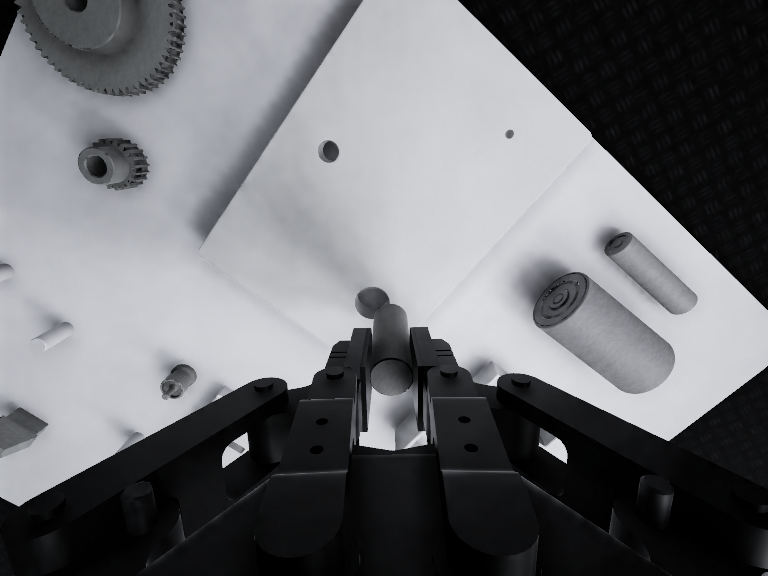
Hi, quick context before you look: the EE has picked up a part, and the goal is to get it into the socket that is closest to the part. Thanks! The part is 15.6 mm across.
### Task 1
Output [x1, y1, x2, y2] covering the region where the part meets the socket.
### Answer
[350, 250, 480, 380]
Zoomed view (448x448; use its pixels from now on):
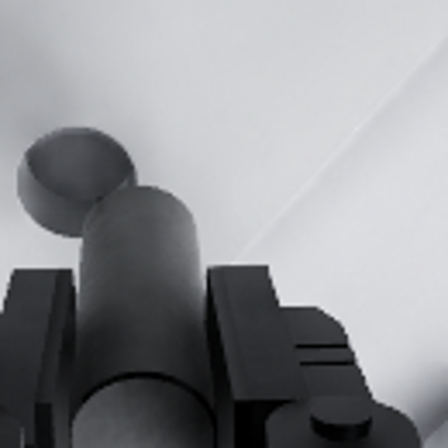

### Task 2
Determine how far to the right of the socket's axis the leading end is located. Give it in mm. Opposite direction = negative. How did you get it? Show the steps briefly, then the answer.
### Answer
Leading end at [139, 237], socket at [76, 183]
Gap along the axis ≈ 10.3 mm
Pushed straight in, it lands at [139, 206]
Its miss has a component of 64.8 px to the right
Scale that way ≈ 7.1 px/mm
Offset = 64.8 / 7.1 = 9.1 mm
Answer: +9.1

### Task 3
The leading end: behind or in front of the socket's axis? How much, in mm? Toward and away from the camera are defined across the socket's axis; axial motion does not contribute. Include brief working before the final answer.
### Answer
Leading end at [139, 237], socket at [76, 183]
Gap along the axis ≈ 10.3 mm
Pushed straight in, it lands at [139, 206]
Its miss has a component of 19.9 px away from the viewer
Scale that way ≈ 6.55 px/mm
Offset = 19.9 / 6.55 = 3.0 mm
Answer: behind, 3.0 mm

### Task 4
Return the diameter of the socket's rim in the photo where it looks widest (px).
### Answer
120 px

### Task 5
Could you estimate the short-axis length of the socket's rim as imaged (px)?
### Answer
110 px

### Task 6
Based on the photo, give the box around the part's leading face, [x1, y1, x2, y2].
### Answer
[81, 183, 197, 289]

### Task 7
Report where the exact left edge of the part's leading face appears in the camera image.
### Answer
[81, 234]

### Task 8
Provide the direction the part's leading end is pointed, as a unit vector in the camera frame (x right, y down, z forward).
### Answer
[0.01, -0.35, 0.94]

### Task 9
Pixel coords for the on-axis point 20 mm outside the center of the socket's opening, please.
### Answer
[69, 243]

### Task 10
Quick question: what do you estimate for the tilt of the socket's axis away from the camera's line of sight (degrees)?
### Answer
23°

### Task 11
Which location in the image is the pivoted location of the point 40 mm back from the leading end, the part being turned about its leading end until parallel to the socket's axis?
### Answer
[139, 392]

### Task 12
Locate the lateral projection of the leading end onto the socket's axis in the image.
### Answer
[73, 212]
